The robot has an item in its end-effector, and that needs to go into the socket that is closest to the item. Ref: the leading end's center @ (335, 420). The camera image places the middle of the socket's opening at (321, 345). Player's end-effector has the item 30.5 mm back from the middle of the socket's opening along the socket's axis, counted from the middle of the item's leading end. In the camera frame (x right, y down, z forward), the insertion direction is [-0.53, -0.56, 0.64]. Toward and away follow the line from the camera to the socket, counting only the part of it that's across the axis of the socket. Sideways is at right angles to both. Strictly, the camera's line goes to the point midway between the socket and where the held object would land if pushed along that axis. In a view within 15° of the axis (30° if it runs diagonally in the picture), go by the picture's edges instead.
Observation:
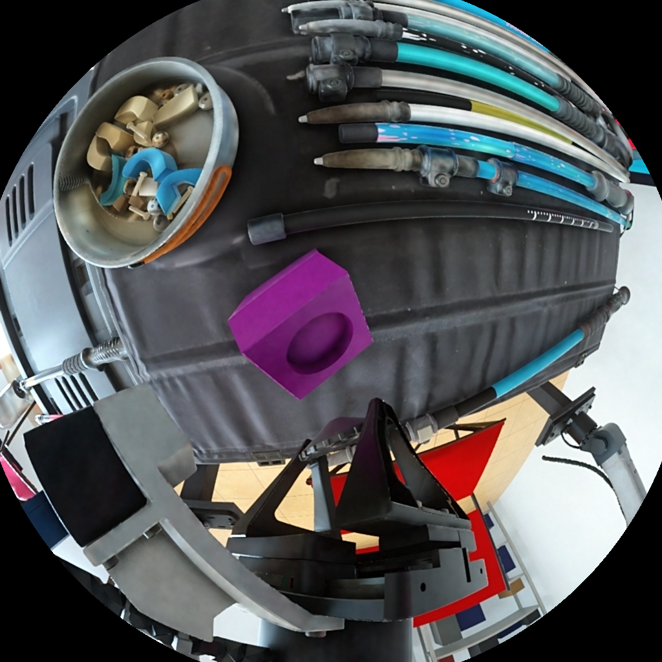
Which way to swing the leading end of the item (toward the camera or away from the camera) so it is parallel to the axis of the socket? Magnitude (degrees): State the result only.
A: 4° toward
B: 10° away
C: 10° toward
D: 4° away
B
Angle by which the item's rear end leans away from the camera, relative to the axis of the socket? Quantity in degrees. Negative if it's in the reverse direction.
10
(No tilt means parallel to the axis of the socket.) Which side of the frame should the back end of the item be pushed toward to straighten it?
Right
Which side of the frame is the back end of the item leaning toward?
Left
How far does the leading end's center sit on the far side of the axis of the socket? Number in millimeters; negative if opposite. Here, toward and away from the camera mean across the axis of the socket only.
24.7
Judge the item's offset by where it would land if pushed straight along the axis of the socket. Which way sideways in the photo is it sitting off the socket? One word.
left
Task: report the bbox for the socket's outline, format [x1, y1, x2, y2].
[286, 312, 353, 374]
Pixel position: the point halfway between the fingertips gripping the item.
(344, 426)
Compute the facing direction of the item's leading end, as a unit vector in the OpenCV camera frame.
[-0.39, -0.77, 0.51]
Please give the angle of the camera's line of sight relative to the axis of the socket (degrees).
52
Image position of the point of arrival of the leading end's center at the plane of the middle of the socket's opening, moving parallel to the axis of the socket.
(309, 385)
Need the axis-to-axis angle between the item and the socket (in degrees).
16
